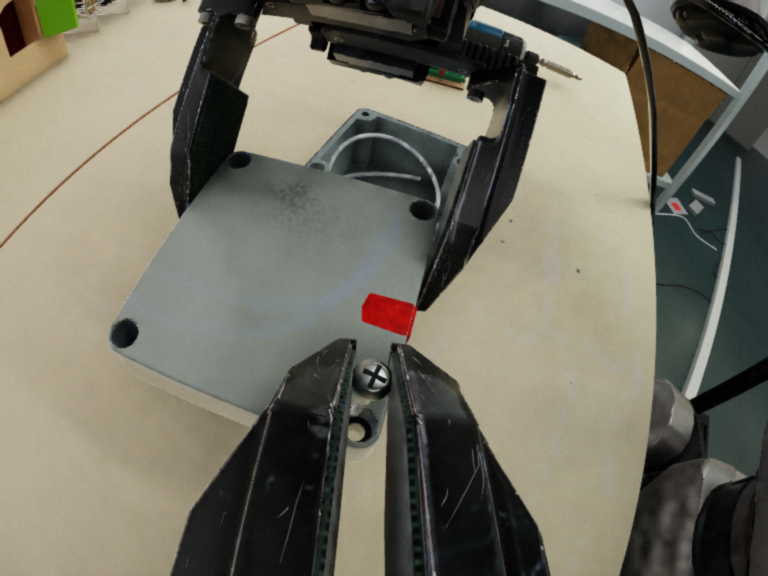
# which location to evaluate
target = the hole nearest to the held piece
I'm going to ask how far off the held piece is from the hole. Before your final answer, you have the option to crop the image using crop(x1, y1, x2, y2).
crop(290, 340, 420, 470)
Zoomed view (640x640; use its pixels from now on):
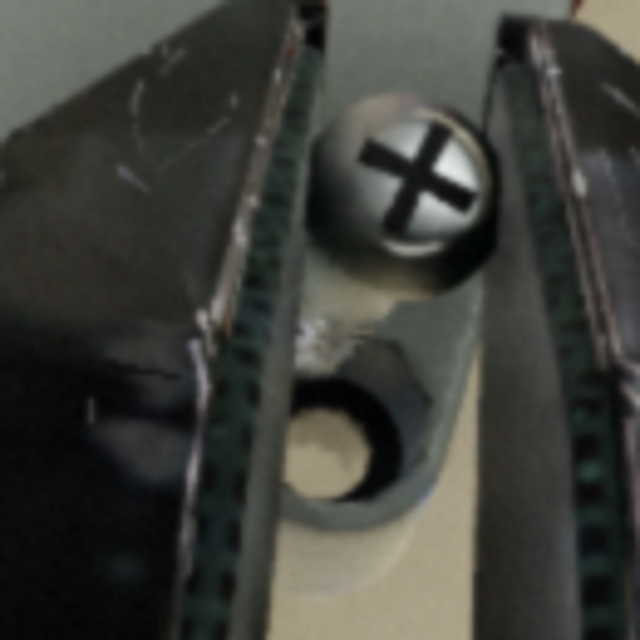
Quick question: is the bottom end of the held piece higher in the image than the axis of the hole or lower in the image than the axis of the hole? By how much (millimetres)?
Higher, 3.0 mm
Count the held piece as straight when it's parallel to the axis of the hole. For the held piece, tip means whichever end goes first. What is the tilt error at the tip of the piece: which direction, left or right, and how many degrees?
Left, 4°
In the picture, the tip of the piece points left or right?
left
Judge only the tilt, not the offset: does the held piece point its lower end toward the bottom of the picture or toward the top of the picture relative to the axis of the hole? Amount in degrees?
Up, 1 degree
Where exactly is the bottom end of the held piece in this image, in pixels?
[302, 340]
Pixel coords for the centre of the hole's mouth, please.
[336, 414]
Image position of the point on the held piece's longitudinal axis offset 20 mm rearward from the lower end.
[393, 211]
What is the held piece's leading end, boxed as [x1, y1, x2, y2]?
[256, 295, 349, 386]
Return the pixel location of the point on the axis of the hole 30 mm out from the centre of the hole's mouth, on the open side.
[439, 205]
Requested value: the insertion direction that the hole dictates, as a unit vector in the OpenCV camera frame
[-0.16, 0.53, 0.83]
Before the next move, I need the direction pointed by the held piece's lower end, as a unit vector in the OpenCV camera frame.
[-0.23, 0.50, 0.83]
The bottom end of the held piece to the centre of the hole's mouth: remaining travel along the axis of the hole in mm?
Can't tell exactly from nearly end-on: about 0 to 3 mm. A side view would settle it.
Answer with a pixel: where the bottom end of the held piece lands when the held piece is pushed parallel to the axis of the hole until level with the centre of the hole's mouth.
[299, 348]
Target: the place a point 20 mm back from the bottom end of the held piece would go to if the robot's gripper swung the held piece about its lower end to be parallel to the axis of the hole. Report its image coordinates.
[354, 198]
